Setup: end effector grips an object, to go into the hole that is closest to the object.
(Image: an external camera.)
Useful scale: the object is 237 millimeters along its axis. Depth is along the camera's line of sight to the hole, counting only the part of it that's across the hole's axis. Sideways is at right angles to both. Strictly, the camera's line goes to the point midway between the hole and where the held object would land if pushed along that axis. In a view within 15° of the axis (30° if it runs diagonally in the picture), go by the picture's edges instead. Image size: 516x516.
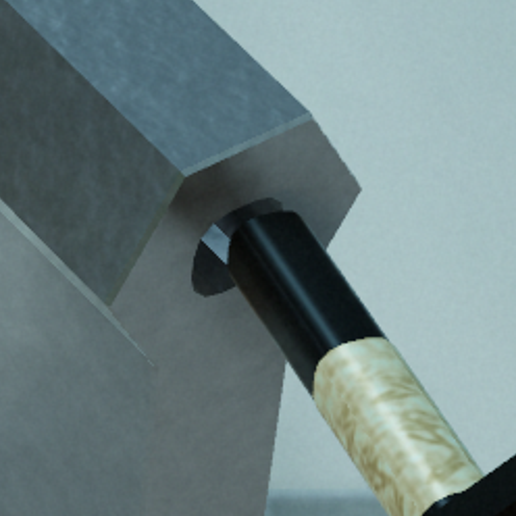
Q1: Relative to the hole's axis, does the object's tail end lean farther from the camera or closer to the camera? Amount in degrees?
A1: Closer, 14°

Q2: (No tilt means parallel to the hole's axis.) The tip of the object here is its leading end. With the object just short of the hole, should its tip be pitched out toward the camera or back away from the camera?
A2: Out toward the camera

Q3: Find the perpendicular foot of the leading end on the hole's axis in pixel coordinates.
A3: [258, 267]

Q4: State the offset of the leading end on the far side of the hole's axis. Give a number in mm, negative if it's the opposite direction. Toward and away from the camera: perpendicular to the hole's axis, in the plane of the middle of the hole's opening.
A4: -2.1

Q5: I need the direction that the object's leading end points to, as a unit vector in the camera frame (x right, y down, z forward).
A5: [-0.37, -0.56, 0.74]

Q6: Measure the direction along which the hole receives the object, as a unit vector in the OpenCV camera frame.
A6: [-0.59, -0.58, 0.57]

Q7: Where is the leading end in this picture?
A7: [263, 242]

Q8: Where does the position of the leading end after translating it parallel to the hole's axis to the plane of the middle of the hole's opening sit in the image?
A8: [243, 222]

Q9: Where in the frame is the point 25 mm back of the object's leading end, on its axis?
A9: [384, 419]

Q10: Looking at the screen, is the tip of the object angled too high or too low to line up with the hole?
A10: Too high

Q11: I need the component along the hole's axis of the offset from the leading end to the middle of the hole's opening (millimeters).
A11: 2.9 mm

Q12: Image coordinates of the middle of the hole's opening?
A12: [237, 247]
